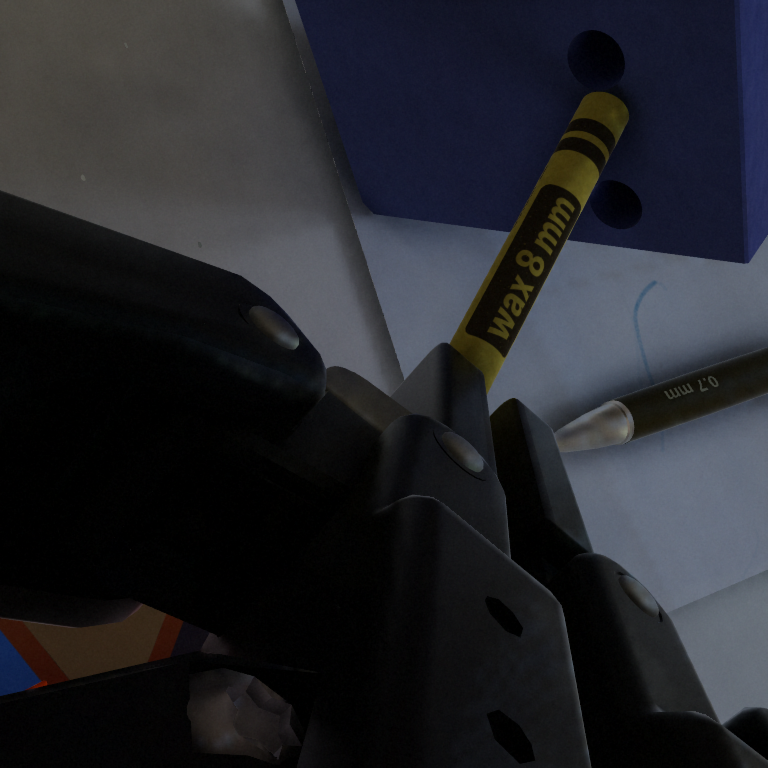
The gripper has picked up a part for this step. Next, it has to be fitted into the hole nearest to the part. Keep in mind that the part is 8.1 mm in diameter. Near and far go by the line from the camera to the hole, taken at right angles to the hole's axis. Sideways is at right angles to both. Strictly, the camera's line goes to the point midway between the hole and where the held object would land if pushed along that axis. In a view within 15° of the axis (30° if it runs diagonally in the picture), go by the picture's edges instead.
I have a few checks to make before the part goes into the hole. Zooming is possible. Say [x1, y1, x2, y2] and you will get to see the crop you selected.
[400, 0, 730, 330]
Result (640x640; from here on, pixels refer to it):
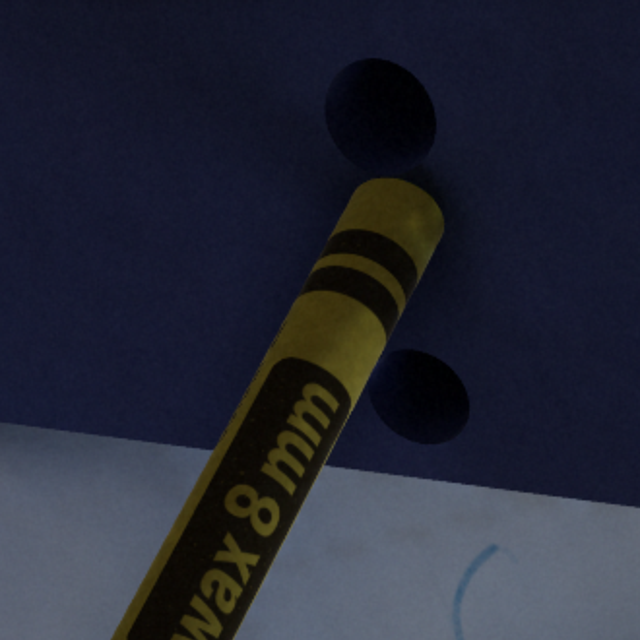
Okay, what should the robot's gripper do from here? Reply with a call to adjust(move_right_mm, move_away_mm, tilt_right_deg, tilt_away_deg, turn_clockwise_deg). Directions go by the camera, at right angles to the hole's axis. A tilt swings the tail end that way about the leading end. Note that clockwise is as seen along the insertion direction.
adjust(-6.6, -3.6, -13, -10, 0)
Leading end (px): [399, 212]
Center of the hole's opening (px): [379, 118]
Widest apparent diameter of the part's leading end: 98 px
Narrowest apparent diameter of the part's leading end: 67 px
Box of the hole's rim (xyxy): [324, 58, 436, 175]
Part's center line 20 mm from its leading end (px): [302, 394]
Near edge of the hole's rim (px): [417, 78]
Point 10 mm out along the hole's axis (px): [319, 175]
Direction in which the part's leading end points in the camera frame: [0.46, -0.82, 0.33]
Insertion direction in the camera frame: [0.59, -0.63, 0.51]
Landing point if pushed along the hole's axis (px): [407, 202]
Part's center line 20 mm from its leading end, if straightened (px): [279, 336]
